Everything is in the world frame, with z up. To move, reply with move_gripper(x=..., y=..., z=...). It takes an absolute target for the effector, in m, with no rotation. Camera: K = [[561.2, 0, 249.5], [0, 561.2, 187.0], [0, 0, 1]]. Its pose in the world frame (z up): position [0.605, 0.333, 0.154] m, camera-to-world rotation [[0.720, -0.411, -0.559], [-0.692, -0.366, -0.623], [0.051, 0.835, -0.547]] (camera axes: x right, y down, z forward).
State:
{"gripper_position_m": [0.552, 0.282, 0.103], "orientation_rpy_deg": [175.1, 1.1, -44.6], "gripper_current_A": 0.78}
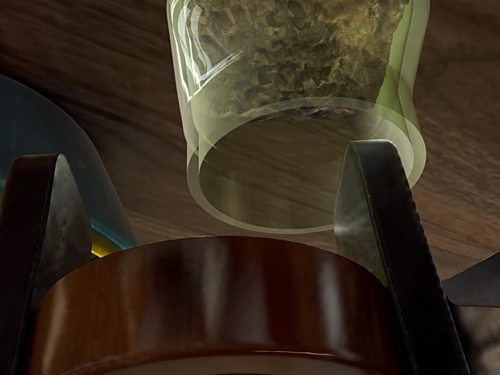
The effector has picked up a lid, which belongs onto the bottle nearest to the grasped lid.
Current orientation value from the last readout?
[175.1, 1.1, -44.6]
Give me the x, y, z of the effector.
[0.552, 0.282, 0.103]
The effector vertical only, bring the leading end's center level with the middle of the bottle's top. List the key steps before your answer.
Now at [0.552, 0.282, 0.103]
Move by [0.000, 0.000, -0.026]
x: 0.552 + 0.000 = 0.552
y: 0.282 + 0.000 = 0.282
z: 0.103 - 0.026 = 0.077
Final answer: move_gripper(x=0.552, y=0.282, z=0.077)
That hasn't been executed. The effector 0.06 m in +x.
move_gripper(x=0.612, y=0.282, z=0.103)
